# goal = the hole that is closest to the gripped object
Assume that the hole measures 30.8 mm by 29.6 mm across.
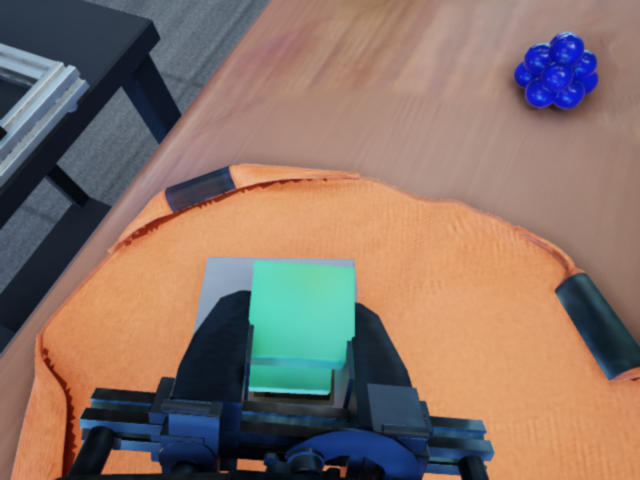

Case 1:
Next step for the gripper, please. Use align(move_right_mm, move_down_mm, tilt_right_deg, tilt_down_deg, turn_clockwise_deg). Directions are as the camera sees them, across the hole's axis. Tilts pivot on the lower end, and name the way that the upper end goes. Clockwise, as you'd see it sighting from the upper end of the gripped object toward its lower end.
align(0.1, 0.2, -13, -1, 2)
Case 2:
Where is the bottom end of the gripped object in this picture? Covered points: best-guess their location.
[290, 355]
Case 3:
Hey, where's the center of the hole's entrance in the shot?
[294, 361]
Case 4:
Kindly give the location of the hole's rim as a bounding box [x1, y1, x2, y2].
[253, 325, 333, 400]
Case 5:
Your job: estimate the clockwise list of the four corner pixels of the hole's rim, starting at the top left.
[262, 325], [333, 327], [329, 400], [253, 396]
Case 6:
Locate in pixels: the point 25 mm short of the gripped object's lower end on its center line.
[294, 339]
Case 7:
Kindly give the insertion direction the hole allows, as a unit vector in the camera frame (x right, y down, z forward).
[0.11, 0.45, 0.88]
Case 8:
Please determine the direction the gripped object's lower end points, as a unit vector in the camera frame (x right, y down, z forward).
[-0.11, 0.43, 0.89]
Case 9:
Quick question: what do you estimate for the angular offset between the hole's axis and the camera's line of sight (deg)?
16
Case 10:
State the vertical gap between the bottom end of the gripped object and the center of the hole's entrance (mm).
8.8
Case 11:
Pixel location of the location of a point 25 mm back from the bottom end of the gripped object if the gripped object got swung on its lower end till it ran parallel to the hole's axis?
[279, 338]
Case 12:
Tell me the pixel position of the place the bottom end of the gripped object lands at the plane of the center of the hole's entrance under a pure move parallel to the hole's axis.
[294, 360]
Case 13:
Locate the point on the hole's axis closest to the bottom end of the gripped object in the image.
[291, 356]
